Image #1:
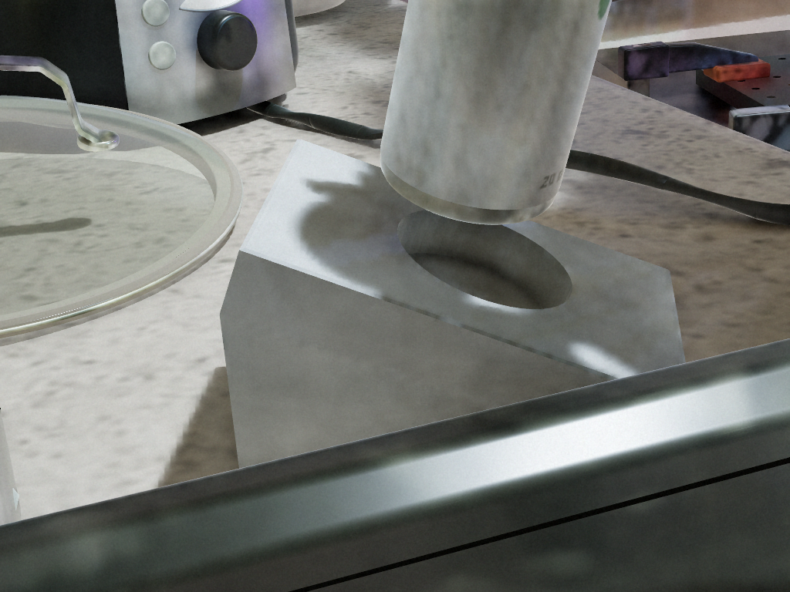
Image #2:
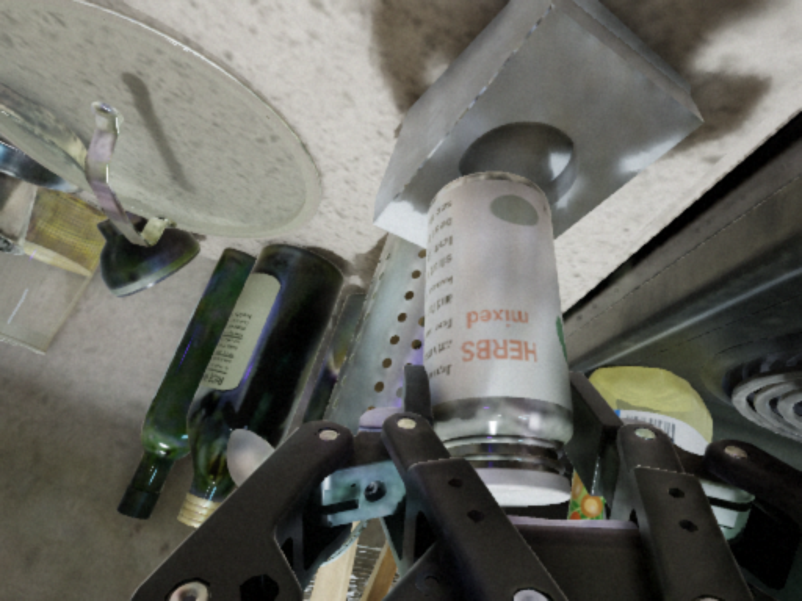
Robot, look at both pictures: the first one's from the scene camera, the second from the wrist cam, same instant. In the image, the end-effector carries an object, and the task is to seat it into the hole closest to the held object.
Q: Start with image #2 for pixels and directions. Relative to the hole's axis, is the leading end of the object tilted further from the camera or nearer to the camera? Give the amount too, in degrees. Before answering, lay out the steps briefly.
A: If it were straight, the object would be seen about 43° from end-on
It's seen about 52° from end-on
Its tail end leans 52 - 43 = 9° further from the camera, so its leading end points nearer to the camera
=> nearer, 9 degrees
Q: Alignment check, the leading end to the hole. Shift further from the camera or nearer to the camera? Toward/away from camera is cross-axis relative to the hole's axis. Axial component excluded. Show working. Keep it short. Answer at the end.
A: Image #2: leading end at [487, 207], hole at [516, 173]
Image #1: leading end at [465, 184], hole at [485, 257]
Let g be the gap along the axis, d the offset away from image #2's camera, and s the offset to the right in image #2
s ≈ -12.7 mm
In image #2 it looks 10.4 mm out along the axis: 0.65 g + 0.76 d + 0.04 s = 10.4
In image #1 it looks 15.0 mm out along the axis: 0.91 g - 0.32 d - 0.25 s = 15.0
Solving: g = 13.9 mm, d = 2.5 mm
=> nearer
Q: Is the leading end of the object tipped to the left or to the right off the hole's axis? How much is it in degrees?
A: right, 2 degrees
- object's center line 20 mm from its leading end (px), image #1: [482, 113]
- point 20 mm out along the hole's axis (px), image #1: [513, 188]
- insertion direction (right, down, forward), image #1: [-0.31, 0.83, 0.46]
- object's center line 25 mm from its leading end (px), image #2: [489, 262]
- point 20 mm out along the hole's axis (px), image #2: [522, 209]
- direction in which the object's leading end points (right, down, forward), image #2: [0.05, -0.88, 0.47]
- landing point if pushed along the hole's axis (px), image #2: [485, 183]
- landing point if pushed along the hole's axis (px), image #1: [447, 231]
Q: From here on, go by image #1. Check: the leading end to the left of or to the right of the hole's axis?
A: left
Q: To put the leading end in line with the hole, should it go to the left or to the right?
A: right
